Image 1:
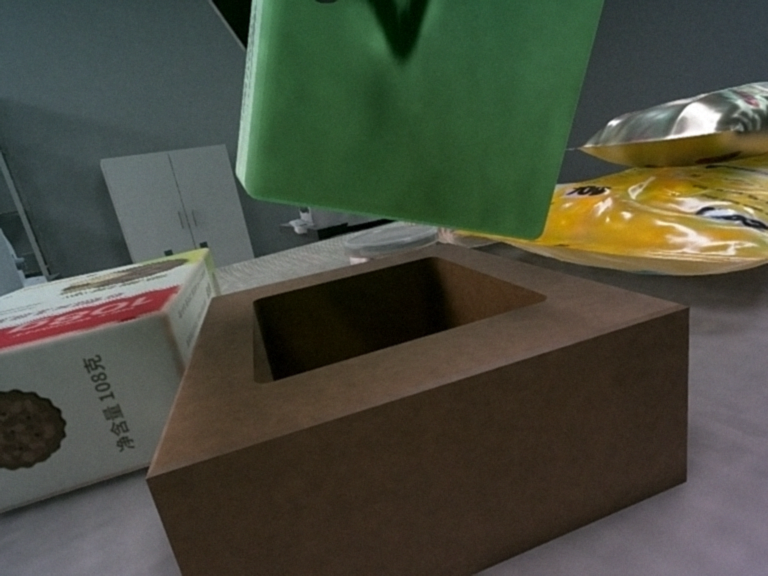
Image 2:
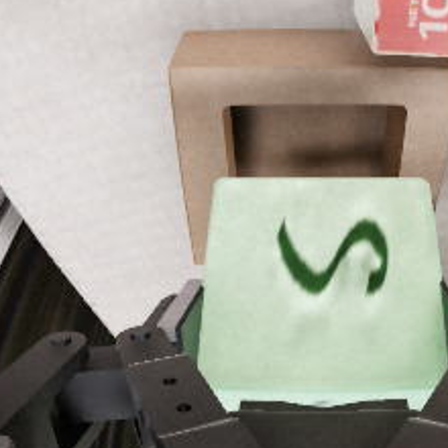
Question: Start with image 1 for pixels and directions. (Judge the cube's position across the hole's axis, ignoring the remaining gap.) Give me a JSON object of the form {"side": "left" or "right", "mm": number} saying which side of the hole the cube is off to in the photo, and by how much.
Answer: {"side": "right", "mm": 3}
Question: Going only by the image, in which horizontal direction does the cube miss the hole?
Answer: Rightward
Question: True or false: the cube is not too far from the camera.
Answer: False
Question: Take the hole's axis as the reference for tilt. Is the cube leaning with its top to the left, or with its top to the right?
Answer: Top to the right
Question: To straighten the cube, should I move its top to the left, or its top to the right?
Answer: Top to the left
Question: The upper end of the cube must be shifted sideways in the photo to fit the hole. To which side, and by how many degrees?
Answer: Left, 20°
